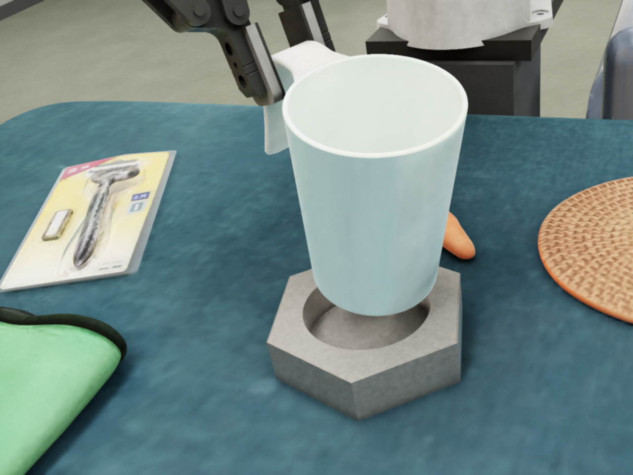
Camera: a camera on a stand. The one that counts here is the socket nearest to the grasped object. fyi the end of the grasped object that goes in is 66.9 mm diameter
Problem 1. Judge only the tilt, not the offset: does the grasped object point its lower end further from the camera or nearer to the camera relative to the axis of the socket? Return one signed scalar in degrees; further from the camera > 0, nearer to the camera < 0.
10.6
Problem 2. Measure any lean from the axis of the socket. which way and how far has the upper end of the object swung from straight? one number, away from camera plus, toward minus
-10.6°
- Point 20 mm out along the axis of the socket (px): [361, 275]
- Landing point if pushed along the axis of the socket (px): [378, 298]
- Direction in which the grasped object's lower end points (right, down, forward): [0.06, 0.72, 0.69]
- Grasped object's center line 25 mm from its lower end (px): [374, 236]
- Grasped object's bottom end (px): [374, 271]
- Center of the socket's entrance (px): [365, 305]
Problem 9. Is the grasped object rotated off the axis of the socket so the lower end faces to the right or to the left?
Left
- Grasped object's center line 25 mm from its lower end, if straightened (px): [369, 231]
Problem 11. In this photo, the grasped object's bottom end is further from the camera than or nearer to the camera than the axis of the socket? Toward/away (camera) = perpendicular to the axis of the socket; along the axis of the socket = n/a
Further
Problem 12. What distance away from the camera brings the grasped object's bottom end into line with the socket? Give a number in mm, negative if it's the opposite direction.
-5.0
